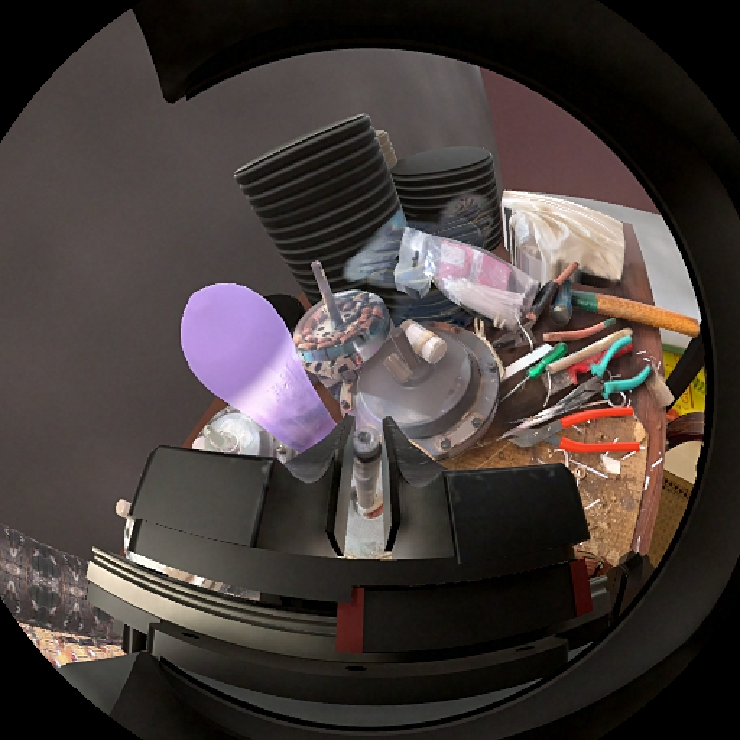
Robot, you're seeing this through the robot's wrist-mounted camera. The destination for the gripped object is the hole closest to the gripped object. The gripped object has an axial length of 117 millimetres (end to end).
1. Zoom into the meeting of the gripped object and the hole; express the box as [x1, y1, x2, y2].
[290, 430, 440, 580]
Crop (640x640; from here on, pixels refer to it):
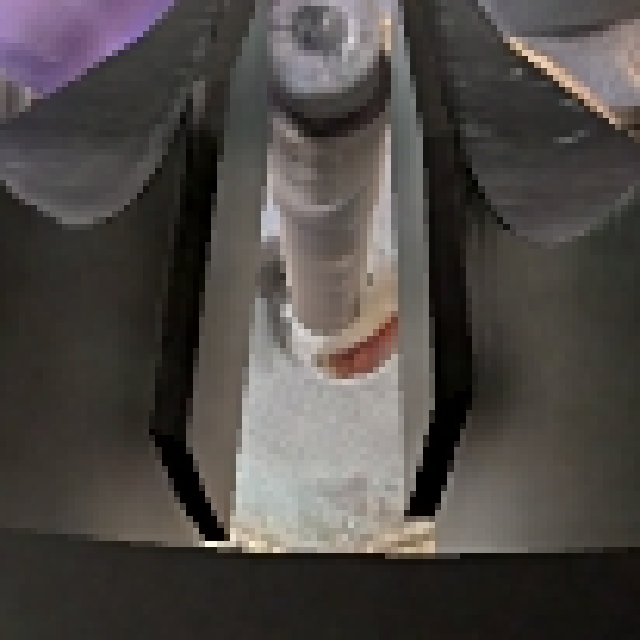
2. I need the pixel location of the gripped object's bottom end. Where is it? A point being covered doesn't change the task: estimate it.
(326, 299)
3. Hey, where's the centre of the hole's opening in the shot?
(344, 310)
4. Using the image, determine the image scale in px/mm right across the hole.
5.0
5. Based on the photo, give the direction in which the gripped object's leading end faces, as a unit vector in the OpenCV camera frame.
[-0.01, 0.63, 0.78]
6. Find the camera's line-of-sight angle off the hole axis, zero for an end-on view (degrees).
23°
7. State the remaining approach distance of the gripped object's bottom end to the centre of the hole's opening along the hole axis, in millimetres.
Hard to tell from this far: roughly 6 to 32 mm. A closer look would help.
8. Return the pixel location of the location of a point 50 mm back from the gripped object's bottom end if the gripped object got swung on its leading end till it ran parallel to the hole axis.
(215, 226)
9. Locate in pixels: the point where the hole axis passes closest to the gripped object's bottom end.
(326, 298)
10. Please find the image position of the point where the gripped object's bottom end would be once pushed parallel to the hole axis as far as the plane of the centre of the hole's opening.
(344, 311)
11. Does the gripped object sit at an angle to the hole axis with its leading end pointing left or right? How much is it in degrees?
left, 19°
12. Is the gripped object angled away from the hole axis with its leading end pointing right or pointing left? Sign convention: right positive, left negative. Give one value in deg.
-19
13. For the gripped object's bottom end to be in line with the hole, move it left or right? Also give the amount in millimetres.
0 mm
